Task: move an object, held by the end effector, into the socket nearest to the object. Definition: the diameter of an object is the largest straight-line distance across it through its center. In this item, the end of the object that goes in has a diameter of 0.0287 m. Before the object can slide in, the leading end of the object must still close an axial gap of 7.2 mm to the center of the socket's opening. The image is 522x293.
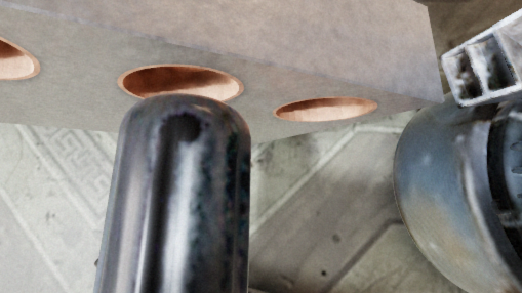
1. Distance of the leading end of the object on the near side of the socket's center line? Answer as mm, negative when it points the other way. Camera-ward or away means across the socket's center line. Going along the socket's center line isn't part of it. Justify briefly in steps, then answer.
Leading end at [189, 106], socket at [181, 88]
Gap along the axis ≈ 7.2 mm
Pushed straight in, it lands at [190, 77]
Its miss has a component of 12.0 px to the near side
Scale that way ≈ 1.36 px/mm
Offset = 12.0 / 1.36 = 8.8 mm
Answer: 8.8
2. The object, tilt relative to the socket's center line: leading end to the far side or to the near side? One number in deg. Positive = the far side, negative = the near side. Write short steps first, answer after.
If it were straight, the object would be seen about 75° from end-on
It's seen about 73° from end-on
Its rear end leans 75 - 73 = 2° to the near side, so its leading end points to the far side
Answer: 2
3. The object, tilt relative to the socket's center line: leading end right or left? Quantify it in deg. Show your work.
Leading end at [189, 106]
30 mm back along its center line: [174, 248]
If it were straight, that would be at [183, 248]
The difference has a component of 9.9 px left
At about 4.98 px/mm, that's 9.9 / 4.98 = 2.0 mm
Its rear end leans asin(2.0 / 30) = 4° that way, so its leading end points right
Answer: Right, 4°
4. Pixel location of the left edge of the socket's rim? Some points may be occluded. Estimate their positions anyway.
[123, 86]
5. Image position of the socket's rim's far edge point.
[181, 104]
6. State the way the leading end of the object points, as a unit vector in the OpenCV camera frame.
[0.08, -0.95, 0.29]
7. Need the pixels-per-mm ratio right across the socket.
3.8
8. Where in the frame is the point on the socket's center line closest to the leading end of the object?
[180, 115]
